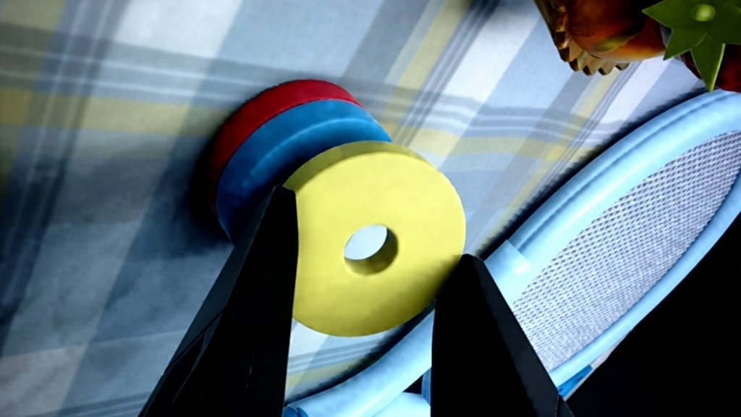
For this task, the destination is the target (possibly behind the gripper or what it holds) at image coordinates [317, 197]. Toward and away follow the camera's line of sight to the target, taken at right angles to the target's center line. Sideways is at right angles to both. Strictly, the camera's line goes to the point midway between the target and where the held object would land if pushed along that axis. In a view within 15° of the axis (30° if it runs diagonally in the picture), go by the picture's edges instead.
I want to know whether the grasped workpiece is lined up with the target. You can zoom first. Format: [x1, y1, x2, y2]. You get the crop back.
[130, 0, 540, 410]
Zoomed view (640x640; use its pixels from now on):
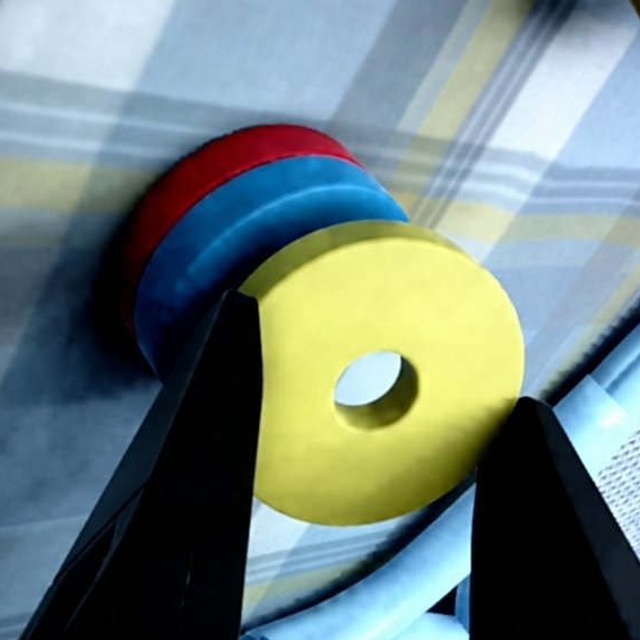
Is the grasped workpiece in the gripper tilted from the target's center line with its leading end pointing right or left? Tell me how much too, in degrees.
Right, 3°
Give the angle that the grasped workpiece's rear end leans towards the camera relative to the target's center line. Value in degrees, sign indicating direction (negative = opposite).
26
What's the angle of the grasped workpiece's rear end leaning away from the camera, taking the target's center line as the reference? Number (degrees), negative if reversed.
-26
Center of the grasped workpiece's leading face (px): (359, 366)
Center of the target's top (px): (293, 308)
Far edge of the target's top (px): (342, 370)
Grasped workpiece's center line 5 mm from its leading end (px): (370, 382)
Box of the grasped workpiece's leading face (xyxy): [204, 219, 501, 497]
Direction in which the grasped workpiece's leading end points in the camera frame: [-0.31, -0.41, 0.86]
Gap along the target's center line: 14.8 mm
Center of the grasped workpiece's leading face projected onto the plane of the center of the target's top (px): (306, 299)
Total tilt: 26°
